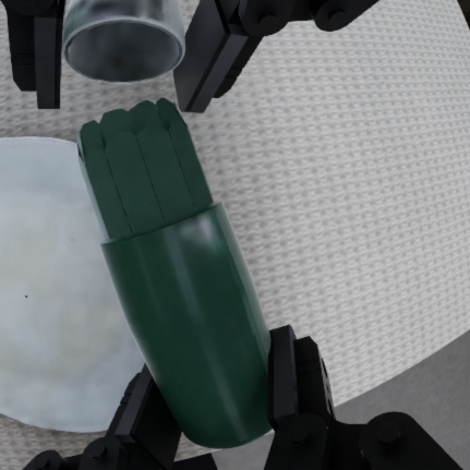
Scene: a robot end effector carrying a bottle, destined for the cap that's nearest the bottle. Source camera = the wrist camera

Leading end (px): (125, 117)
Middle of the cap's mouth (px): (123, 55)
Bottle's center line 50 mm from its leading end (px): (182, 281)
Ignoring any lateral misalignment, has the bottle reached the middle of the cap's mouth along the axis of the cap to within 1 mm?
No
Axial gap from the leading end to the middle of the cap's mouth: 21.0 mm
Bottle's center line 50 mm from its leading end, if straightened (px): (135, 296)
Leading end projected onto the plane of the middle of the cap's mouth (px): (124, 55)
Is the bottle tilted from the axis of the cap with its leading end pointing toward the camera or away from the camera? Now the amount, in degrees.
Toward, 10.0°
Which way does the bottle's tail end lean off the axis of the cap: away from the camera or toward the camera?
Away
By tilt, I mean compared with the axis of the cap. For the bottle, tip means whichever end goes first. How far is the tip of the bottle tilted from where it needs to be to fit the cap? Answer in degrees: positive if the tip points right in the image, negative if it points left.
-16.1°
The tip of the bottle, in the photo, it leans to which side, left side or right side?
left
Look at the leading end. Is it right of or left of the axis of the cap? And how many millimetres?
Right, 0.3 mm
